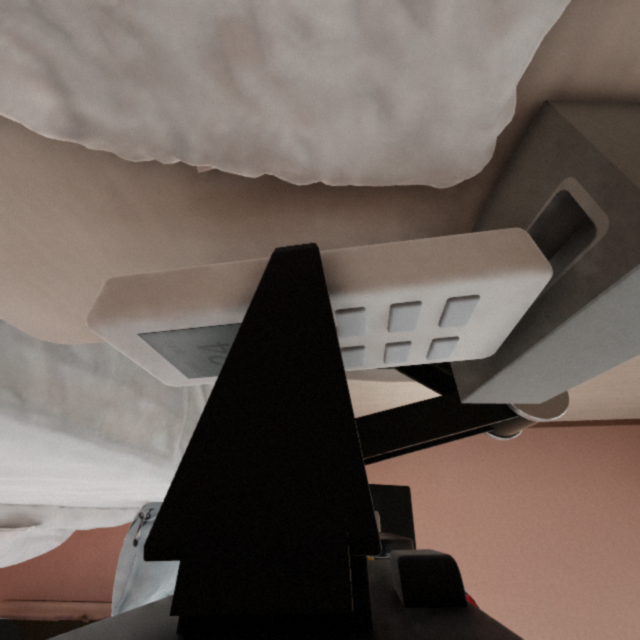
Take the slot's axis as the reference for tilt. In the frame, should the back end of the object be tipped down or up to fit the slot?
up
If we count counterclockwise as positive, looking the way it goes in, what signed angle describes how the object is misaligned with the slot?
2°
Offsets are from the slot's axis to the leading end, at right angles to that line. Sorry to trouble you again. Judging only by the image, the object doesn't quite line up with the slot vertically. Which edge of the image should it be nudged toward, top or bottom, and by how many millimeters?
Top, 9.2 mm
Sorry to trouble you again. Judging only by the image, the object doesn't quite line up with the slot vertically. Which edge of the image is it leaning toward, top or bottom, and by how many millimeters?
Bottom, 9.2 mm
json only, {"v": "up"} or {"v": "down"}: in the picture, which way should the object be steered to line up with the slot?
{"v": "up"}
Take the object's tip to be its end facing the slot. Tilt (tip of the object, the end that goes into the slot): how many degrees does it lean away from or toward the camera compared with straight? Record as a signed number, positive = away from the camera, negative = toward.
-5°
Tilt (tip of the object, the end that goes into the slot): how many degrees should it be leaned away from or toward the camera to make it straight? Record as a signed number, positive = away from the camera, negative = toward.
5°
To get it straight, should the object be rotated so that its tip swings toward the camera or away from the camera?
Away from the camera
